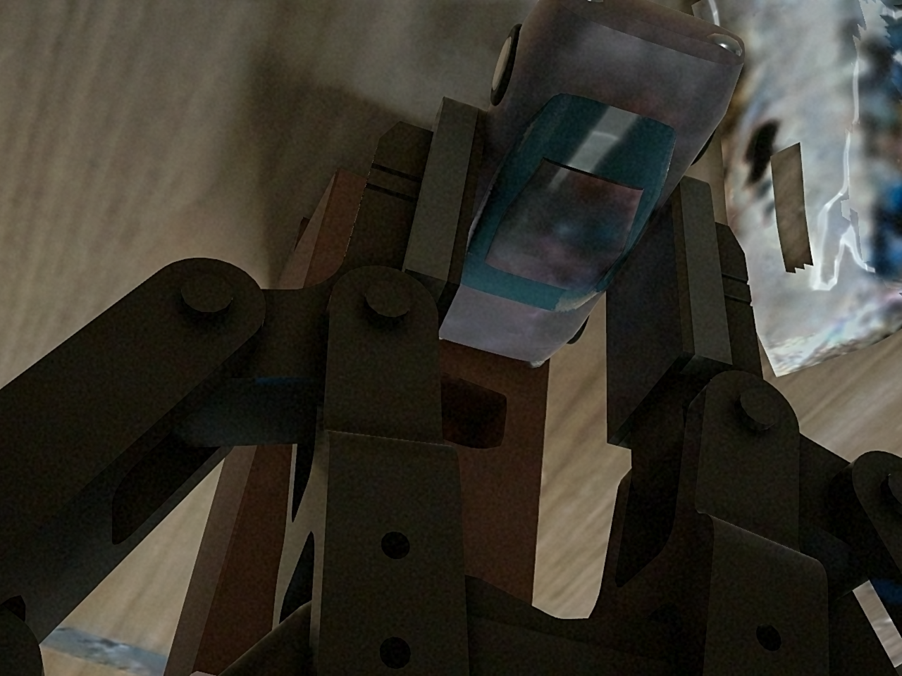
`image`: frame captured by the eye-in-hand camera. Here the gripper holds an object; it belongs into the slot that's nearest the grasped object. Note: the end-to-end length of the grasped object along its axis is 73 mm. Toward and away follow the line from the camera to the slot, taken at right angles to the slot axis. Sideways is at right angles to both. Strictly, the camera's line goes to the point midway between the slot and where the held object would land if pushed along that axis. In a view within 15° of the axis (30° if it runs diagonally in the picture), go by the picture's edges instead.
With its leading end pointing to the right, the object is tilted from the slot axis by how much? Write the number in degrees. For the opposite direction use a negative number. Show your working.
Leading end at (476, 343)
50 mm back along its center line: (584, 142)
If it were straight, that would be at (635, 169)
The difference has a component of 56.0 px to the left
At about 7.12 px/mm, that's 56.0 / 7.12 = 7.9 mm
Its back end leans asin(7.9 / 50) = 9° that way, so its leading end points to the right
=> 9
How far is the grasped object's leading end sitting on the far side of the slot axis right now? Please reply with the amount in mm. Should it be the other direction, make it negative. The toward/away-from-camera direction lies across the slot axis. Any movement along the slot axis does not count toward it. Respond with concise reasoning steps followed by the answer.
Leading end at (476, 343), slot at (432, 400)
Gap along the axis ≈ 10.6 mm
Pushed straight in, it lands at (452, 370)
Its miss has a component of 35.9 px further from the camera
Scale that way ≈ 4.18 px/mm
Offset = 35.9 / 4.18 = 8.6 mm
=> 8.6
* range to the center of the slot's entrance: 16.8 cm
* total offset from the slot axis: 8.7 mm
